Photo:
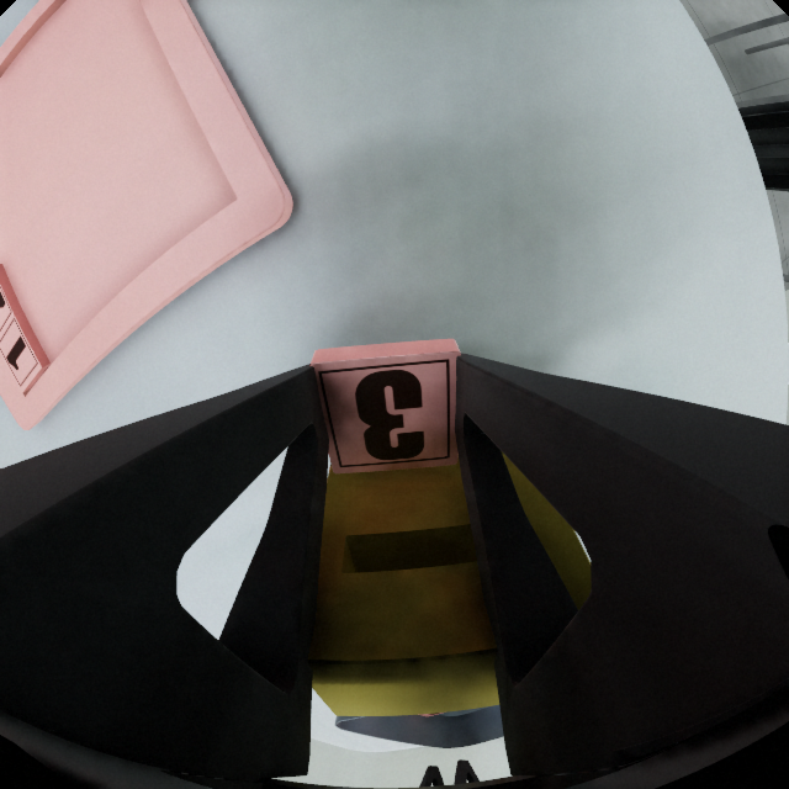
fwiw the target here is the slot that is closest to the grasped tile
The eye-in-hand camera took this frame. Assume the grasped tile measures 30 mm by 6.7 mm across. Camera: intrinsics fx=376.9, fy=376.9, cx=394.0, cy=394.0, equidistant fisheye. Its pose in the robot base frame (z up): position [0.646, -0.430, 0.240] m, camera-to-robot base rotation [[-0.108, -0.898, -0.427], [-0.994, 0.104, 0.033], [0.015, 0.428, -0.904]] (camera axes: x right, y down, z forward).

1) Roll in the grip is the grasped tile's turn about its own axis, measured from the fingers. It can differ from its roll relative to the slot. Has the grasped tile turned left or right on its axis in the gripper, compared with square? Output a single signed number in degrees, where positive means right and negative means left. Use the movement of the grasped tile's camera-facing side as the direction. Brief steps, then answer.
Across its leading end, its midline runs from x=334, y=464 to x=455, y=455
Square in the fingers, that would run from x=334, y=464 to x=455, y=456
So it's rolled about 1° right
So: 1
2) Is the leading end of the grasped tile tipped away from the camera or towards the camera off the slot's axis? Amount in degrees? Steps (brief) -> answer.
Leading end at x=394, y=460
30 mm back along its center line: x=384, y=349
If it were straight, that would be at x=379, y=343
The difference has a component of 5.9 px towards the camera
At about 1.49 px/mm, that's 5.9 / 1.49 = 4.0 mm
Its rear end leans asin(4.0 / 30) = 8° that way, so its leading end points away from the camera
So: 8° away
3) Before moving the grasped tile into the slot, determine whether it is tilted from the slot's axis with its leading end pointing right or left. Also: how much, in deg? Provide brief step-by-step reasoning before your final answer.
Leading end at x=394, y=460
30 mm back along its center line: x=384, y=349
If it were straight, that would be at x=379, y=343
The difference has a component of 4.6 px right
At about 4.89 px/mm, that's 4.6 / 4.89 = 0.9 mm
Its rear end leans asin(0.9 / 30) = 2° that way, so its leading end points left
So: 2° left
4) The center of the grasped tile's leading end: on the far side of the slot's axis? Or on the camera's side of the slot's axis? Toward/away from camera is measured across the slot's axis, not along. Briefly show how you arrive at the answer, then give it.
Leading end at x=394, y=460, slot at x=423, y=547
Gap along the axis ≈ 8.0 mm
Pushed straight in, it lands at x=398, y=485
Its miss has a component of 64.3 px away from the camera
Scale that way ≈ 2.92 px/mm
Offset = 64.3 / 2.92 = 22.0 mm
So: far side
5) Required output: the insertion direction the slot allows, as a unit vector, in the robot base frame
[-1.00, 0.00, 0.00]
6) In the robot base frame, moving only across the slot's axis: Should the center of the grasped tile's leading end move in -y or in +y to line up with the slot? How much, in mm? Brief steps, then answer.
Move right ≈ 4.2 mm, along [0.00, -1.00, -0.03]
Move away from the camera ≈ -22.1 mm, along [0.00, 0.03, -1.00]
y: 4.2 × -1.0 + -22.1 × 0.03 = -4.9 mm
So: 4.9 mm -y
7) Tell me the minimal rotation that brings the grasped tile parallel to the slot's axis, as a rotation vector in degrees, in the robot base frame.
[0, 7, 2]
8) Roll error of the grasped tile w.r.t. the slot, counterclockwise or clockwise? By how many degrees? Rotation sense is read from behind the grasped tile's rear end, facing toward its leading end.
1° counterclockwise
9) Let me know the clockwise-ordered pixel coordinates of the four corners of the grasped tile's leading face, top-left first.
x=335, y=455, x=453, y=446, x=457, y=465, x=333, y=474
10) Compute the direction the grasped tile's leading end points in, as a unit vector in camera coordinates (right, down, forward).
[0.07, 0.84, 0.54]
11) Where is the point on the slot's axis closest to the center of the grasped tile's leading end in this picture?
x=421, y=521
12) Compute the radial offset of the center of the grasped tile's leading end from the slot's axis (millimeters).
22.5
